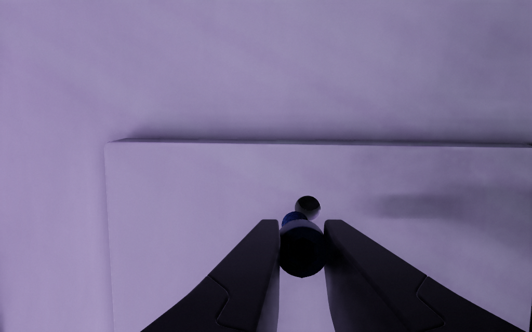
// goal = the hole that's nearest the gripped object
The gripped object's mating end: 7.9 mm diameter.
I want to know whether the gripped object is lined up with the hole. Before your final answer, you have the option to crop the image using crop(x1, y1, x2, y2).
crop(240, 170, 340, 270)
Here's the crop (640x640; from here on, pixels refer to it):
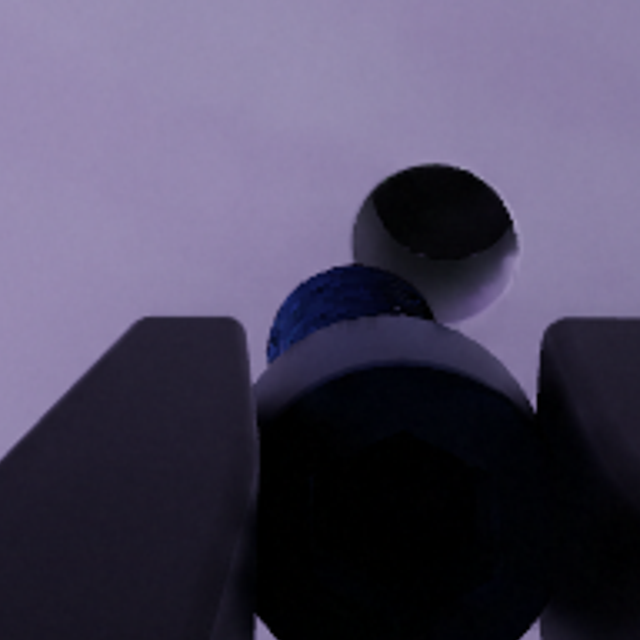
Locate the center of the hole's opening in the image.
x=435, y=245
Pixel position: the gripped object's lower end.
x=353, y=347
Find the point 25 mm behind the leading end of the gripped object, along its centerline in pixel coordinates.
x=394, y=506
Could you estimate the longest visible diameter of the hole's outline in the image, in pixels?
163 px
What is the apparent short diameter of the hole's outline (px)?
155 px
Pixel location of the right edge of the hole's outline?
x=517, y=247
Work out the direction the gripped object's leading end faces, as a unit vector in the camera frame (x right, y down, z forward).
[0.00, -0.11, 0.99]
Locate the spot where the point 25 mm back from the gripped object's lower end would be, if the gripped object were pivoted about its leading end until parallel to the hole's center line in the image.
x=304, y=535
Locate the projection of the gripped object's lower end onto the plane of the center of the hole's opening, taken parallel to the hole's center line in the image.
x=388, y=214
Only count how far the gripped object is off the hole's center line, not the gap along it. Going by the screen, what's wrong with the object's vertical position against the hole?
It's high
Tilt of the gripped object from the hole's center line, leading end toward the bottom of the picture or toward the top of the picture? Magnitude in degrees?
Down, 3 degrees
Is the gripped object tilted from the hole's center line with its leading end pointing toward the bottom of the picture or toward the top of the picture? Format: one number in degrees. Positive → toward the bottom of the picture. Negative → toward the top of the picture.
3
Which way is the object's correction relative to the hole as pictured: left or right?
Right
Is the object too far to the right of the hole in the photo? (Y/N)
N
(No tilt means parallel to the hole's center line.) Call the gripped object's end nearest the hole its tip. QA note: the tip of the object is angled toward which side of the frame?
Left
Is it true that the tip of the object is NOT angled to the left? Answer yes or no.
no
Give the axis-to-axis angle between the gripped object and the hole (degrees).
8 degrees
